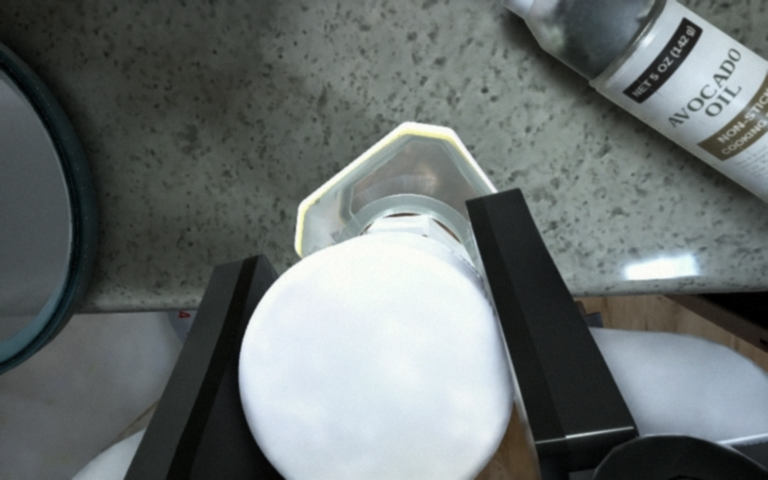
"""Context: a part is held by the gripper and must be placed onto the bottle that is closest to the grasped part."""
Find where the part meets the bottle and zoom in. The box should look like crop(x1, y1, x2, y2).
crop(220, 150, 550, 480)
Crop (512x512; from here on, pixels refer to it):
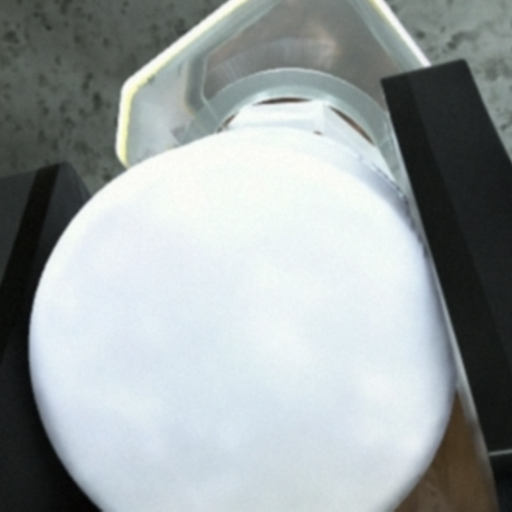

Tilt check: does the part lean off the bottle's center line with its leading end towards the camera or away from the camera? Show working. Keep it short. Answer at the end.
Leading end at (269, 286)
20 mm back along its center line: (236, 351)
If it were straight, that would be at (251, 389)
The difference has a component of 33.2 px towards the camera
At about 13.1 px/mm, that's 33.2 / 13.1 = 2.5 mm
Its back end leans asin(2.5 / 20) = 7° that way, so its leading end points away from the camera
Answer: away

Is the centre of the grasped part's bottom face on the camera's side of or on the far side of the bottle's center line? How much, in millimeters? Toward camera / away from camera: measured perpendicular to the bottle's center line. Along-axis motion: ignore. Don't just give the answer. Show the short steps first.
Leading end at (269, 286), bottle at (283, 231)
Gap along the axis ≈ 9.0 mm
Pushed straight on, it lands at (275, 256)
Its miss has a component of 25.5 px away from the camera
Scale that way ≈ 8.69 px/mm
Offset = 25.5 / 8.69 = 2.9 mm
Answer: far side, 2.9 mm

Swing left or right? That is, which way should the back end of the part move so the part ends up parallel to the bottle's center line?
right

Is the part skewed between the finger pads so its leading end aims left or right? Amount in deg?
left, 1 degree

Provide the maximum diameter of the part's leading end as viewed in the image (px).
325 px

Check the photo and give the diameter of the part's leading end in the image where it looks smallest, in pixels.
312 px

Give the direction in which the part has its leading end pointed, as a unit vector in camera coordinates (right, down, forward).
[0.14, -0.03, 0.99]

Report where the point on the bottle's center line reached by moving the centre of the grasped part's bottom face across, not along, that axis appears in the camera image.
(279, 258)
